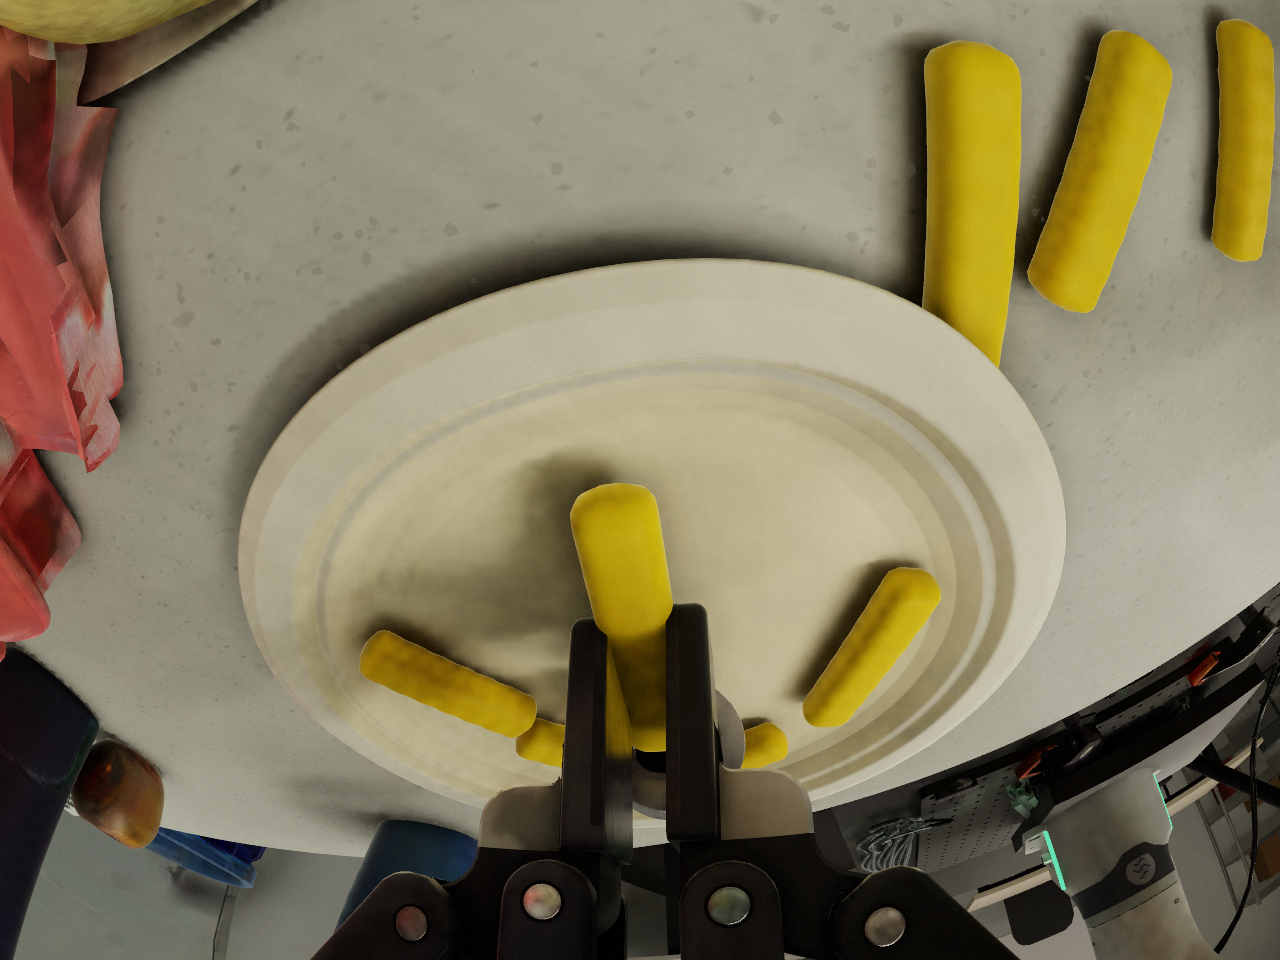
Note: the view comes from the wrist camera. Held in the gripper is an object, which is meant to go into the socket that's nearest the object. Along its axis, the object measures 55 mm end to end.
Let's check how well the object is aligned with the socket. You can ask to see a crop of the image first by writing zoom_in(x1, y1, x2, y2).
zoom_in(500, 560, 820, 880)
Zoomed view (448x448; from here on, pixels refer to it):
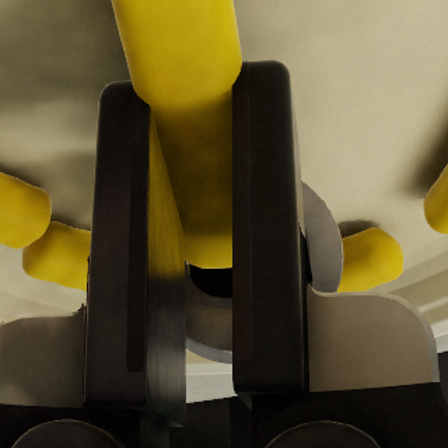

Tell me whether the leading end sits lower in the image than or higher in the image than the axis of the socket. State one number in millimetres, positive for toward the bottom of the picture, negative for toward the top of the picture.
+1

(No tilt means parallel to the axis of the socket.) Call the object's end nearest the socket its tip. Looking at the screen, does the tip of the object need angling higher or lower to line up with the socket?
Higher

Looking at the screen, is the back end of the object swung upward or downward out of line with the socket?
upward

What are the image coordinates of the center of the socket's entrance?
[241, 254]

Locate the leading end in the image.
[225, 251]

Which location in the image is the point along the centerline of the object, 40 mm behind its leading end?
[177, 22]

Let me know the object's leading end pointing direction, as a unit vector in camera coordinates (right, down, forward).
[0.15, 0.89, 0.42]

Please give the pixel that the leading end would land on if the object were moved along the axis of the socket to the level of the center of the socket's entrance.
[225, 259]
